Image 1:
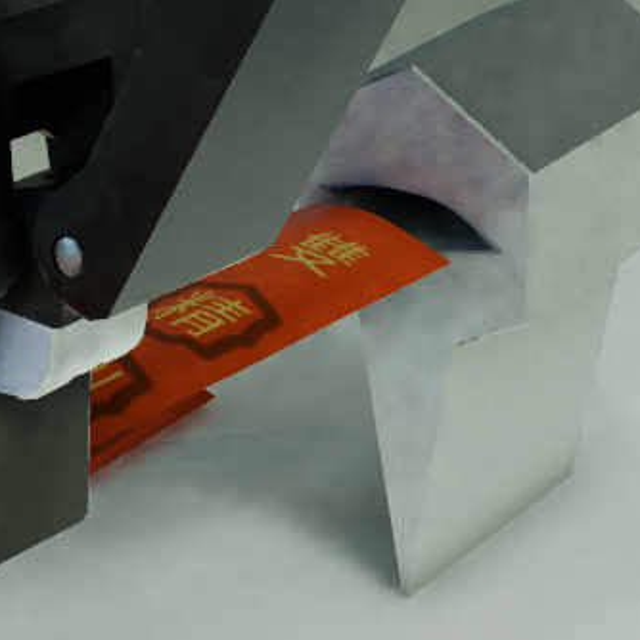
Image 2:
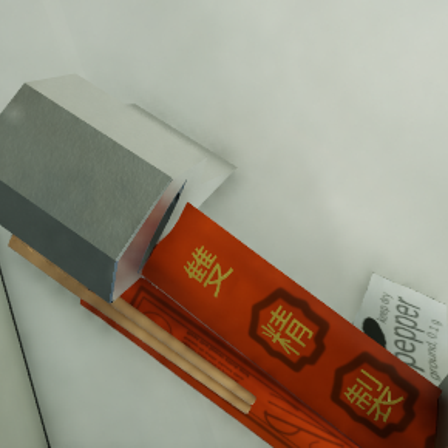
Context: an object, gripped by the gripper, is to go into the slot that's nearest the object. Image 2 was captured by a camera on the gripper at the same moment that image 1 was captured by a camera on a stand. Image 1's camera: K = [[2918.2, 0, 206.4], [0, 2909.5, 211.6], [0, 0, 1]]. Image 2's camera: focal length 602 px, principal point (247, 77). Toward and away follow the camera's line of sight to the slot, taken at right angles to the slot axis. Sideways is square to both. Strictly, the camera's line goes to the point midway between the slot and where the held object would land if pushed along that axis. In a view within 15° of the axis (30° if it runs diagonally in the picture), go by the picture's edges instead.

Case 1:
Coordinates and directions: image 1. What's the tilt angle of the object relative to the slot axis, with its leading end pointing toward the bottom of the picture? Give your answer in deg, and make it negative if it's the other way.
3
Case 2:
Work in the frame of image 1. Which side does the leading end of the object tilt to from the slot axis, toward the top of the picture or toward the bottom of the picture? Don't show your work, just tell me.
Down
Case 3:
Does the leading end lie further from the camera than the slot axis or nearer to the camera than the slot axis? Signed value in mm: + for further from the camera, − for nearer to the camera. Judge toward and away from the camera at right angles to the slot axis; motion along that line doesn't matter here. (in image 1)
5.5
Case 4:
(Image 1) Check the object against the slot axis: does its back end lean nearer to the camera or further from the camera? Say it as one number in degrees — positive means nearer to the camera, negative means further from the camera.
-2
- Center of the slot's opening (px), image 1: (409, 216)
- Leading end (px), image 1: (381, 230)
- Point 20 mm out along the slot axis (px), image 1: (328, 264)
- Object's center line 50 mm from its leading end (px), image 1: (150, 343)
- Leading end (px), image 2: (162, 237)
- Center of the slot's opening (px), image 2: (161, 227)
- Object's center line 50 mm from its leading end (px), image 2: (308, 350)
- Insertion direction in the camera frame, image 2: [-0.84, -0.49, 0.22]
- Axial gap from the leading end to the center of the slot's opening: 0.7 mm
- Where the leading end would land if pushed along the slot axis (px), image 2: (160, 236)
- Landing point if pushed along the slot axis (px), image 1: (384, 229)
